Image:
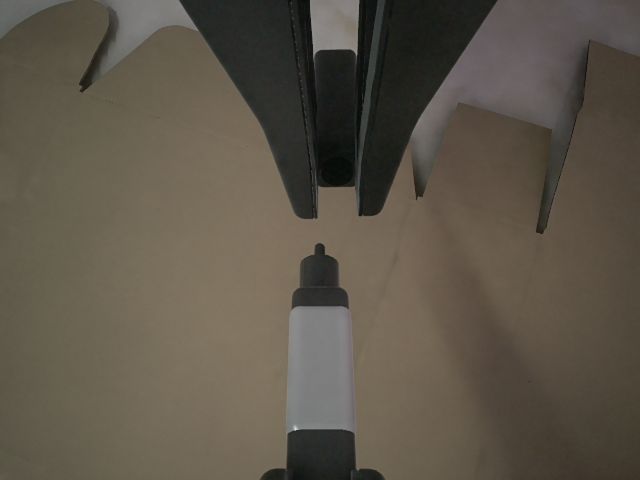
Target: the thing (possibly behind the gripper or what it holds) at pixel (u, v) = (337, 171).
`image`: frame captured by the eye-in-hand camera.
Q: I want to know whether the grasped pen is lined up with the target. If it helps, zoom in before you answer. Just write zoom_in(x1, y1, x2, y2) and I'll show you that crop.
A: zoom_in(180, 100, 460, 380)
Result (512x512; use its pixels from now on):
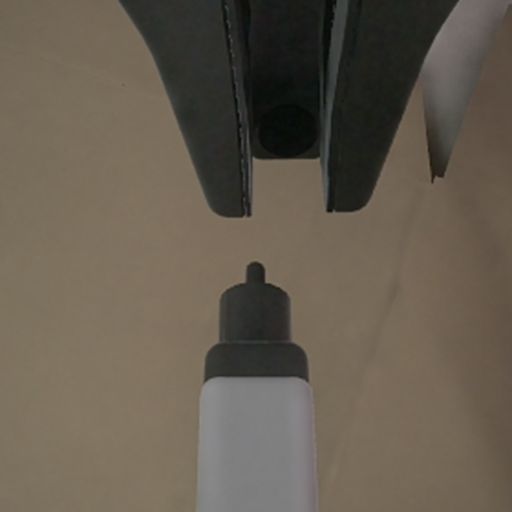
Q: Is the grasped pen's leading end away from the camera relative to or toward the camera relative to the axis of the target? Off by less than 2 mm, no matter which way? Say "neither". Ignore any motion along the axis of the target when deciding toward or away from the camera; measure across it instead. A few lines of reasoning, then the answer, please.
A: Leading end at [255, 263], target at [287, 130]
Gap along the axis ≈ 20.2 mm
Pushed straight in, it lands at [255, 146]
Its miss has a component of 15.5 px away from the camera
Scale that way ≈ 4.42 px/mm
Offset = 15.5 / 4.42 = 3.5 mm
Answer: Away
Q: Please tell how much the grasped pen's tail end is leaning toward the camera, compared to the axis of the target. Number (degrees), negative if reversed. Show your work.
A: If it were straight, the grasped pen would be seen about 58° from end-on
It's seen about 51° from end-on
Its tail end leans 58 - 51 = 7° toward the camera, so its leading end points away from the camera
Answer: 7
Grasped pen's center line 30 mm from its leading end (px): [256, 462]
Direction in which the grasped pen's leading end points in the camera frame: [-0.01, -0.77, 0.64]
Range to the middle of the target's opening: 14.9 cm
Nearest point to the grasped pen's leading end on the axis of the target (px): [290, 249]
